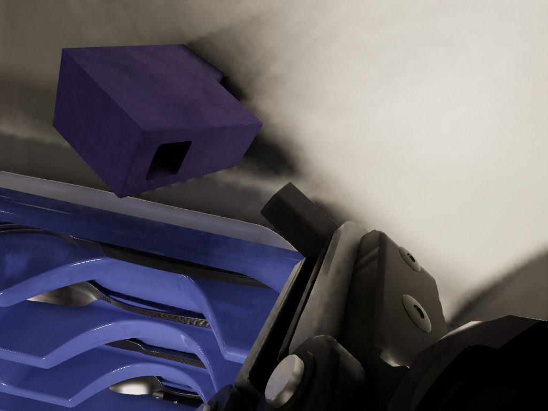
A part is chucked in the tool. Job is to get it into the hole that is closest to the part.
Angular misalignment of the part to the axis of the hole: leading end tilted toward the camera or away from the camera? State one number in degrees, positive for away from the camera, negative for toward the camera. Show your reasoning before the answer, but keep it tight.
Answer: If it were straight, the part would be seen about 80° from end-on
It's seen about 85° from end-on
Its rear end leans 85 - 80 = 5° away from the camera, so its leading end points toward the camera
Final answer: -5

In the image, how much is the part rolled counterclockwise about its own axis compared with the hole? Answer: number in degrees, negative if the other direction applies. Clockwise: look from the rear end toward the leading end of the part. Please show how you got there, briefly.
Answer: Across its leading end, its midline runs from (266, 206) to (282, 186)
Matched to the hole, that would run from (265, 207) to (284, 185)
So it's rolled about 9° counterclockwise
Final answer: 9

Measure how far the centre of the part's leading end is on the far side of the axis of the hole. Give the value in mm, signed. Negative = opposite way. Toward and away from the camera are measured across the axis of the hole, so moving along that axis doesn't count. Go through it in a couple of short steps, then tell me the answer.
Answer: Leading end at (274, 196), hole at (168, 160)
Gap along the axis ≈ 23.5 mm
Pushed straight in, it lands at (212, 137)
Its miss has a component of 13.7 px away from the camera
Scale that way ≈ 2.02 px/mm
Offset = 13.7 / 2.02 = 6.8 mm
Final answer: 6.8

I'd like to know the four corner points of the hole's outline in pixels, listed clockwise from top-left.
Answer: (158, 144), (192, 140), (177, 173), (143, 181)

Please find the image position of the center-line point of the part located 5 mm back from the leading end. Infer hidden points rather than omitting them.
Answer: (288, 210)

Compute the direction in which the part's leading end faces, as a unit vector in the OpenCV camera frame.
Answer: [-0.72, -0.69, 0.07]

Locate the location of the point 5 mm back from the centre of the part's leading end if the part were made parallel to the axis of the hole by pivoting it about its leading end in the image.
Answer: (288, 210)
